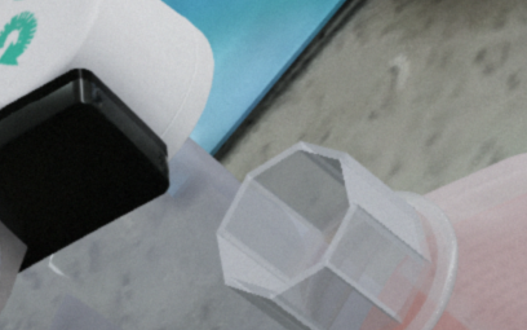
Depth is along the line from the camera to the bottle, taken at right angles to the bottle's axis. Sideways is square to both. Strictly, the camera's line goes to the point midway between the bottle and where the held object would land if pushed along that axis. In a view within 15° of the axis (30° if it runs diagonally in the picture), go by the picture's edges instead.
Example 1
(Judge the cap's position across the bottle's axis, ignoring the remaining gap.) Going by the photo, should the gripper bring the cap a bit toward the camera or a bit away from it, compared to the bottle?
A bit toward the camera, 4.5 mm.
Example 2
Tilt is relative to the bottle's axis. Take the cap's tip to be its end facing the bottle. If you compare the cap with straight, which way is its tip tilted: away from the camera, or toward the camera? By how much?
Toward the camera, 6 degrees
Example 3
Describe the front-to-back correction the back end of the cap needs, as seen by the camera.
Leaning toward the camera
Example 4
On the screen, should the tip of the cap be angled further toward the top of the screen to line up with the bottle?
Yes
